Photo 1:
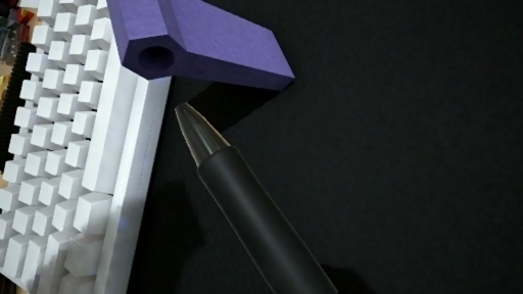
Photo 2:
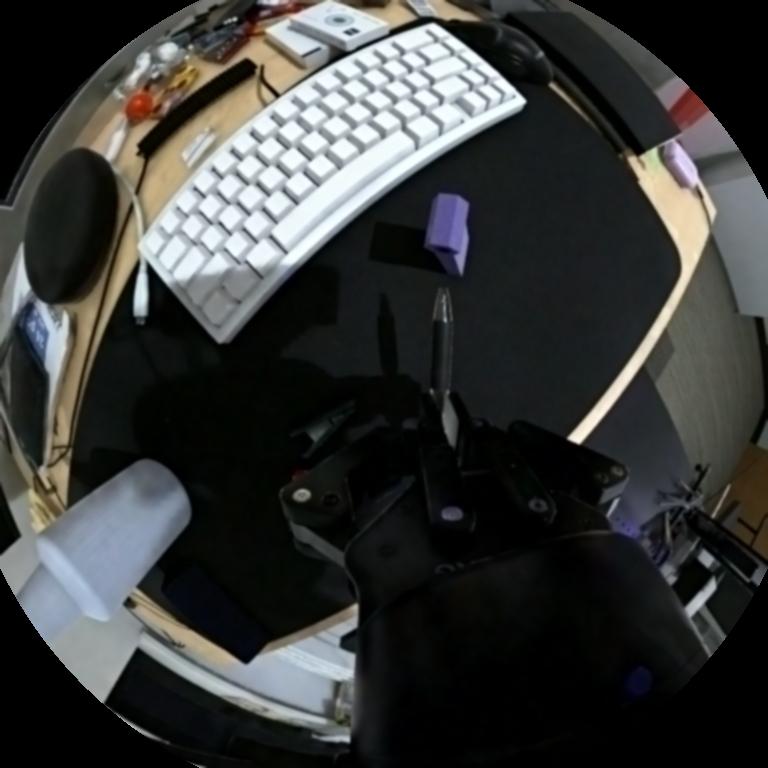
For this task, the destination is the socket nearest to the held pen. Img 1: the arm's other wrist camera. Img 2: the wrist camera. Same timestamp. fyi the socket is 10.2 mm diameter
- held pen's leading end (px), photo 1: (181, 107)
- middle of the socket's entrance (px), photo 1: (157, 59)
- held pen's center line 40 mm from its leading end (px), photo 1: (273, 240)
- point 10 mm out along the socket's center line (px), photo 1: (165, 86)
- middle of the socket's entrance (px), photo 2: (442, 249)
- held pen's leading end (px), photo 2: (443, 287)
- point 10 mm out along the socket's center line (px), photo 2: (438, 267)
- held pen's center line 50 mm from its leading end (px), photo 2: (440, 378)
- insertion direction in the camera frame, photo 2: [0.19, -0.96, -0.21]
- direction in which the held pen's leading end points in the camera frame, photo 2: [-0.02, -0.93, -0.36]
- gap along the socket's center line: 19.9 mm
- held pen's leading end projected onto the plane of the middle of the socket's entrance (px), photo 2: (450, 251)
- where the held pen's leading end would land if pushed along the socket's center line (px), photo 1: (163, 49)
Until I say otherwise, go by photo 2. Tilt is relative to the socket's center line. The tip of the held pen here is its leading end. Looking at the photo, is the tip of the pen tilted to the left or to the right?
To the left.
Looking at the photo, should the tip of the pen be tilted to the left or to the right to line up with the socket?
To the right.
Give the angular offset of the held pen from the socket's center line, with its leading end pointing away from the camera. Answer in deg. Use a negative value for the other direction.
-10.8
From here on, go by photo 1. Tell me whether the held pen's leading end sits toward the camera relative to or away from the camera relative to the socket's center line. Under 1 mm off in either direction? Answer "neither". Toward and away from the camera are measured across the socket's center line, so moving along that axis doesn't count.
toward
